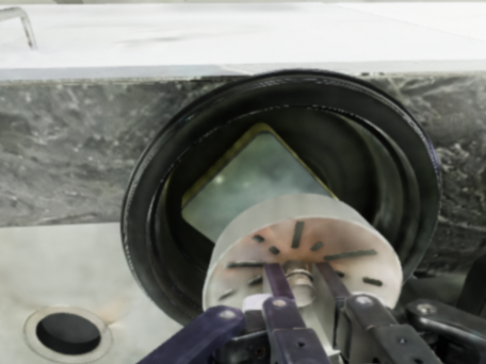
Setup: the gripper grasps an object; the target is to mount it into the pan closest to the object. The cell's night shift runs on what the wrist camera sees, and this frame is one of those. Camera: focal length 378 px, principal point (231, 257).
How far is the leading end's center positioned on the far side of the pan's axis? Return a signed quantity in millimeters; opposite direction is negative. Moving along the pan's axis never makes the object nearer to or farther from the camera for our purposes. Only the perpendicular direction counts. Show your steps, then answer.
Leading end at (292, 266), pan at (283, 246)
Gap along the axis ≈ 30.1 mm
Pushed straight in, it lands at (281, 232)
Its miss has a component of 13.9 px closer to the camera
Scale that way ≈ 1.46 px/mm
Offset = 13.9 / 1.46 = 9.5 mm
Final answer: -9.5
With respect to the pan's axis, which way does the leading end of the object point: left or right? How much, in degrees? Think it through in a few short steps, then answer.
Leading end at (292, 266)
20 mm back along its center line: (299, 294)
If it were straight, that would be at (301, 294)
The difference has a component of 1.8 px left
At about 2.3 px/mm, that's 1.8 / 2.3 = 0.8 mm
Its tail end leans asin(0.8 / 20) = 2° that way, so its leading end points right
Final answer: 2° right
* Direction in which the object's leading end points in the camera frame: [-0.03, -0.60, 0.80]
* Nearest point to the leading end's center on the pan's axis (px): (294, 281)
